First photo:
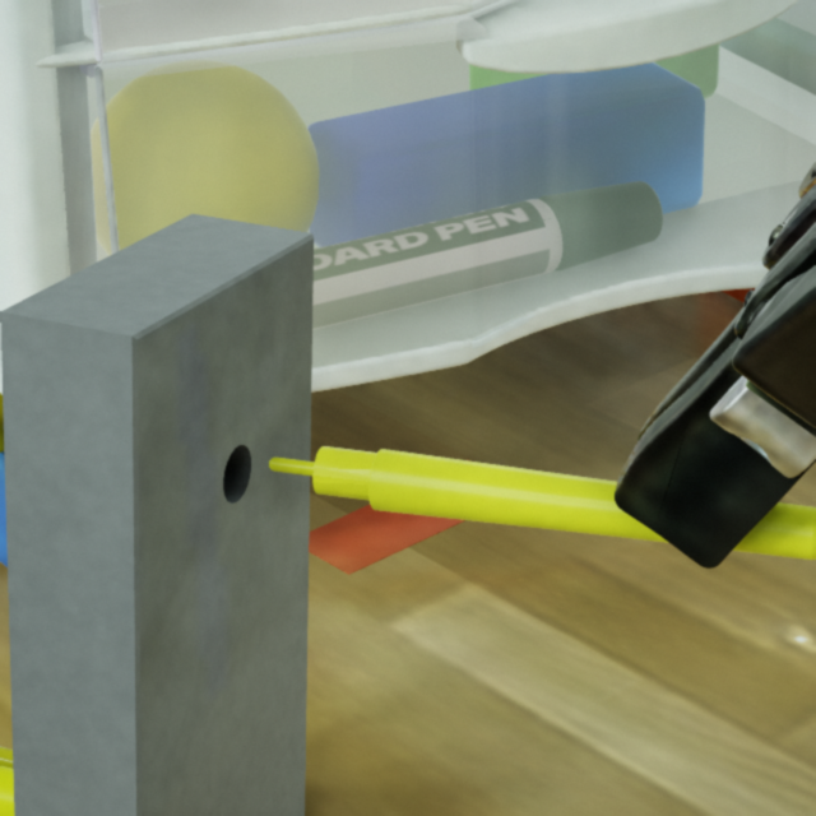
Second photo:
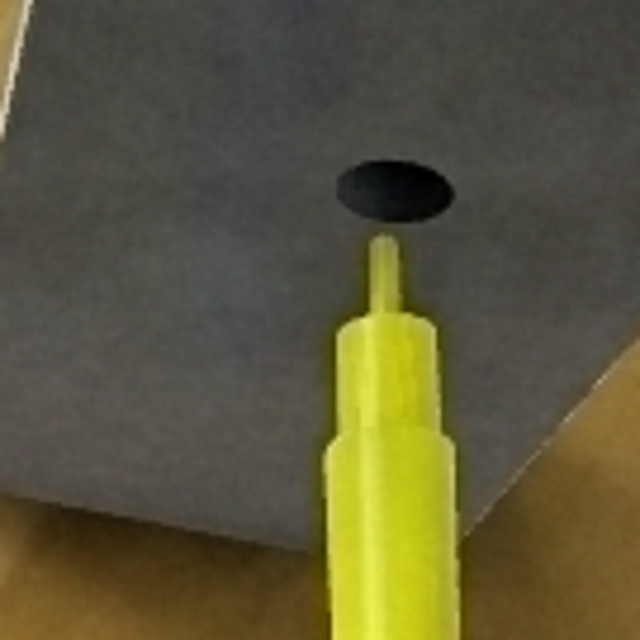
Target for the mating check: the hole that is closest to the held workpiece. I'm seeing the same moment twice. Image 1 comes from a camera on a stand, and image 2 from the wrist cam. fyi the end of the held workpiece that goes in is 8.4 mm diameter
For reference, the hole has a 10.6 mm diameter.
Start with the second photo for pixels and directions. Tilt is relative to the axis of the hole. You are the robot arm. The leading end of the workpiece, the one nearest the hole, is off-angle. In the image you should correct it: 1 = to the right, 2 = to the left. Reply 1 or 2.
1

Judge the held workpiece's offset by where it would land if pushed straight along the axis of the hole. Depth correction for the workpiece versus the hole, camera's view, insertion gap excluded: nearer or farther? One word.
farther
